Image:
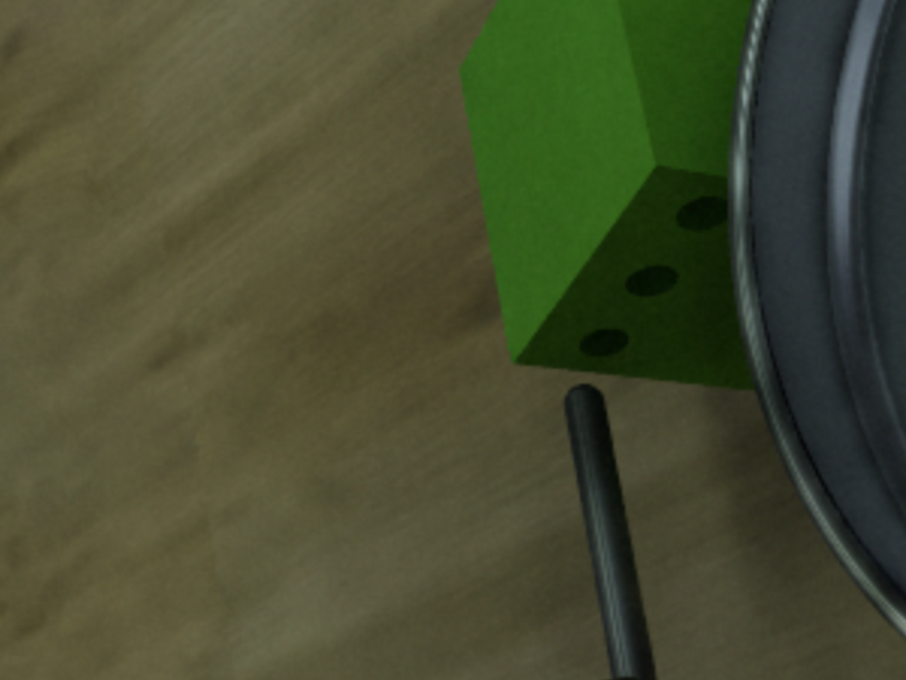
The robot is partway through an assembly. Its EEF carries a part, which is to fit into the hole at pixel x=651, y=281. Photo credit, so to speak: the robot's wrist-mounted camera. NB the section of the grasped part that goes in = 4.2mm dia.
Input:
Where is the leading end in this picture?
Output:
(582, 391)
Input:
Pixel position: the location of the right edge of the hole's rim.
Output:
(678, 275)
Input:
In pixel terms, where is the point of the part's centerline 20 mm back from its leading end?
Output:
(613, 564)
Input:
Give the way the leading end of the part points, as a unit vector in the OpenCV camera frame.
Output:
[-0.16, -0.89, 0.43]
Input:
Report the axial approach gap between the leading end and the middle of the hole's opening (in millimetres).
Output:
9
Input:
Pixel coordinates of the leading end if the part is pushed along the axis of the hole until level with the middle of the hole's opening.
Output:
(567, 316)
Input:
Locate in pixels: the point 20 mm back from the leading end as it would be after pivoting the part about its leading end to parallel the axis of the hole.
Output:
(615, 563)
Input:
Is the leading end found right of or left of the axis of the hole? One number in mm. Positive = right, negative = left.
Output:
-9
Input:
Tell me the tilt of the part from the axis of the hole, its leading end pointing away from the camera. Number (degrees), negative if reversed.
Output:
0
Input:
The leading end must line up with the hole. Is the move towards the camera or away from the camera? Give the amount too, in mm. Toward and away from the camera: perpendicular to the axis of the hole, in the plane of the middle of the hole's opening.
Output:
3 mm towards
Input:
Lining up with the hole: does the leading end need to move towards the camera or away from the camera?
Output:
towards
